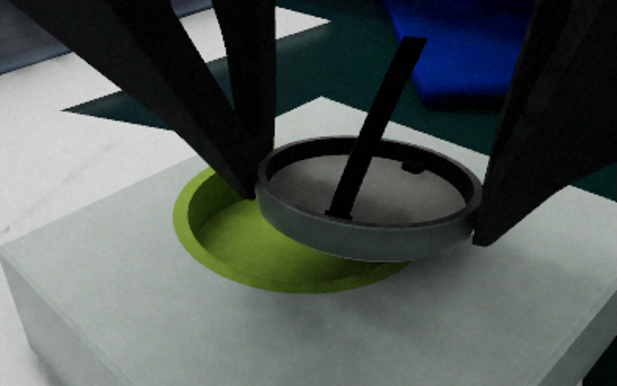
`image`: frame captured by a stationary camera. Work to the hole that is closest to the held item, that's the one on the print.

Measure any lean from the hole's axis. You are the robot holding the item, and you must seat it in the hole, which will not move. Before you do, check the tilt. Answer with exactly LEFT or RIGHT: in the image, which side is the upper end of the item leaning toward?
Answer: RIGHT
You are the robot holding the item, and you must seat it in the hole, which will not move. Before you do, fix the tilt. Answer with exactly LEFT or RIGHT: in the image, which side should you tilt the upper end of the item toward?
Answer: LEFT
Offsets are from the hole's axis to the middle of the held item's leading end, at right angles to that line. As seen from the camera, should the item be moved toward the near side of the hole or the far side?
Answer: far
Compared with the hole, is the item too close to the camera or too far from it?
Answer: Too close
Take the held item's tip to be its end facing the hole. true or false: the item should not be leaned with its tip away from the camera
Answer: false
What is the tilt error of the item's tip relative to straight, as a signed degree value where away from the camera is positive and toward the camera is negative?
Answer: -7°
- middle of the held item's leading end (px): [361, 210]
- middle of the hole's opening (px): [298, 207]
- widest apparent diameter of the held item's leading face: 213 px
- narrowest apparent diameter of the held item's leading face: 96 px
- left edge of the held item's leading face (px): [260, 201]
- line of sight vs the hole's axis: 55 degrees
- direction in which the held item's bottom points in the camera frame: [0.00, 0.88, 0.48]
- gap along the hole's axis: 4.6 mm
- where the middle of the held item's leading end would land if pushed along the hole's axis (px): [359, 226]
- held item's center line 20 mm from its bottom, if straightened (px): [370, 130]
